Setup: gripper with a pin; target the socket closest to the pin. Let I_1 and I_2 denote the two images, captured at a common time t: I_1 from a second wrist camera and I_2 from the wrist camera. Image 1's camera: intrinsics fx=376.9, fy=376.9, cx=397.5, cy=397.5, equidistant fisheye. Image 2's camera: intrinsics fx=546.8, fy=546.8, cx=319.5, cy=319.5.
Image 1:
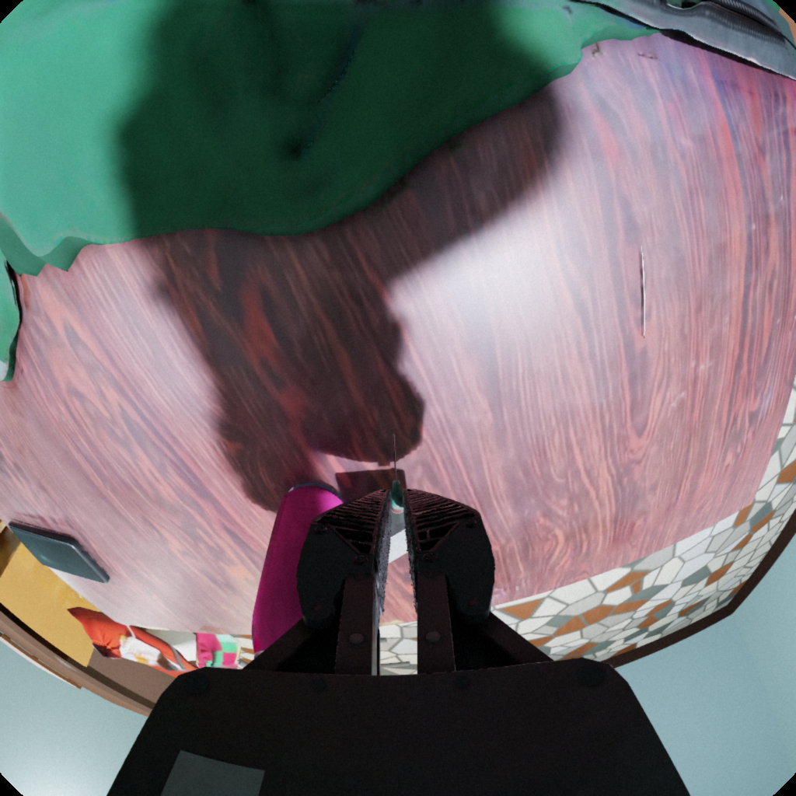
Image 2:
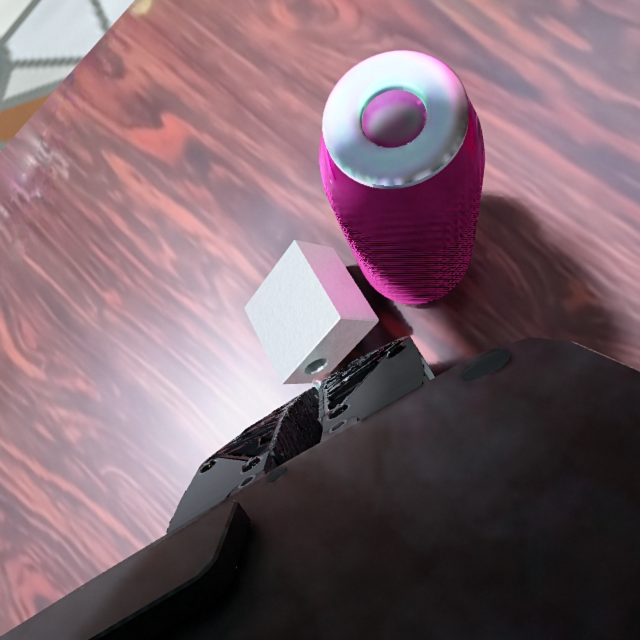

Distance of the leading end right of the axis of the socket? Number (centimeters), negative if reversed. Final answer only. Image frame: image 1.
0.10

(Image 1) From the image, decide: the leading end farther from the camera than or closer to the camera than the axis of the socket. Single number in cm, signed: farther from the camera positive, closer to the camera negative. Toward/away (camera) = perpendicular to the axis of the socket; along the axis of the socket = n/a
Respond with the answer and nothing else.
0.28

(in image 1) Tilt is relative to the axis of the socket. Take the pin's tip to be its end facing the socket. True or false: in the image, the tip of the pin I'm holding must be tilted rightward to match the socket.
True

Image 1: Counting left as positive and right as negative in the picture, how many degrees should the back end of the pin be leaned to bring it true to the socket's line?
2°

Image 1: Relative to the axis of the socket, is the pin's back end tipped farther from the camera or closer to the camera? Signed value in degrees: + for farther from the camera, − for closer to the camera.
12

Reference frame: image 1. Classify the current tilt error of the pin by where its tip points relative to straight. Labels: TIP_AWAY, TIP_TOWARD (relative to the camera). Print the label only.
TIP_TOWARD
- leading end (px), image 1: (397, 508)
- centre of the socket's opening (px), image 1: (396, 516)
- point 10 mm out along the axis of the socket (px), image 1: (395, 507)
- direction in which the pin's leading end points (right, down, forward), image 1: [0.04, 0.82, 0.57]
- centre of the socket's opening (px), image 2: (316, 366)
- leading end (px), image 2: (320, 377)
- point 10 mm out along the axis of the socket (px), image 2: (329, 390)
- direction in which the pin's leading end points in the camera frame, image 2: [-0.48, -0.82, 0.30]
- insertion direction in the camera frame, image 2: [-0.43, -0.76, 0.49]
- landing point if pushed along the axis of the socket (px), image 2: (317, 370)
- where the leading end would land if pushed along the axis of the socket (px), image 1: (398, 510)
